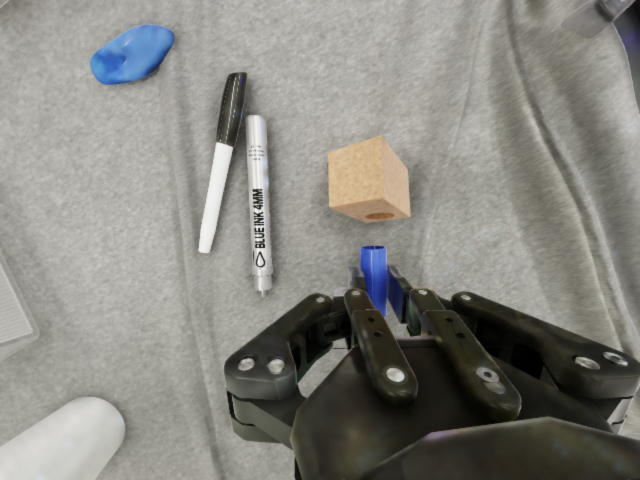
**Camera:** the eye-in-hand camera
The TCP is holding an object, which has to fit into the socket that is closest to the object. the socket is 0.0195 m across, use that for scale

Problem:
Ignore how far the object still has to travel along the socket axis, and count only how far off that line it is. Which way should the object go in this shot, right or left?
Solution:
It should go right.

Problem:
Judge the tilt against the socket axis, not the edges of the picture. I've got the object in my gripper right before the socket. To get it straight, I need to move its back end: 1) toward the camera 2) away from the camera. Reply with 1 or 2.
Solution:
1

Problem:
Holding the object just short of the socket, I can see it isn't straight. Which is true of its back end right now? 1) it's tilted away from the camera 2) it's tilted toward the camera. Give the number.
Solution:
1
